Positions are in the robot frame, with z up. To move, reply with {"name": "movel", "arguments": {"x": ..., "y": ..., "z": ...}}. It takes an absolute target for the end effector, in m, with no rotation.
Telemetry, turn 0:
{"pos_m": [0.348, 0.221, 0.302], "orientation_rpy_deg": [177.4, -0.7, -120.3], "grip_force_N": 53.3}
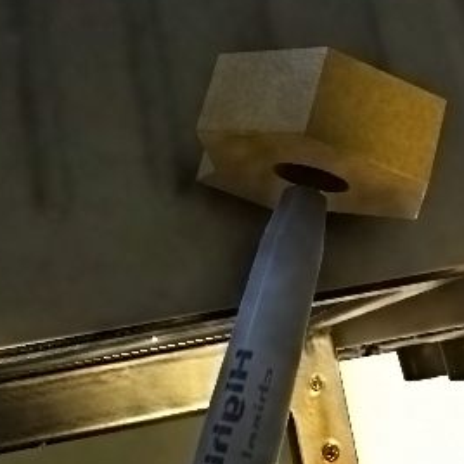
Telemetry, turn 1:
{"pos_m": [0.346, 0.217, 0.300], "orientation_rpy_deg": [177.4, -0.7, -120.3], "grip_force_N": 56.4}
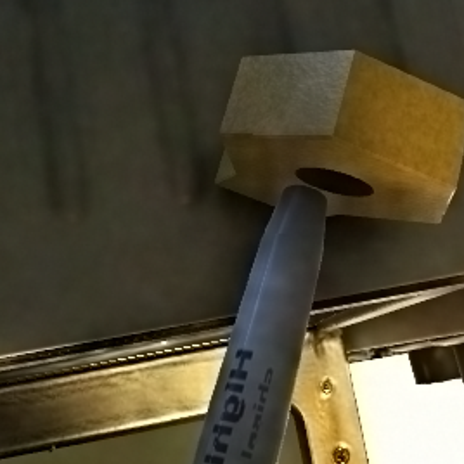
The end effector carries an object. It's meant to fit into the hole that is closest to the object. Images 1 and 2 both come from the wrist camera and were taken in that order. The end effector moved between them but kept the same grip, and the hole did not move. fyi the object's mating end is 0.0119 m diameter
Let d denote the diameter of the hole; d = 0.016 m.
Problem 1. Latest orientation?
[177.4, -0.7, -120.3]
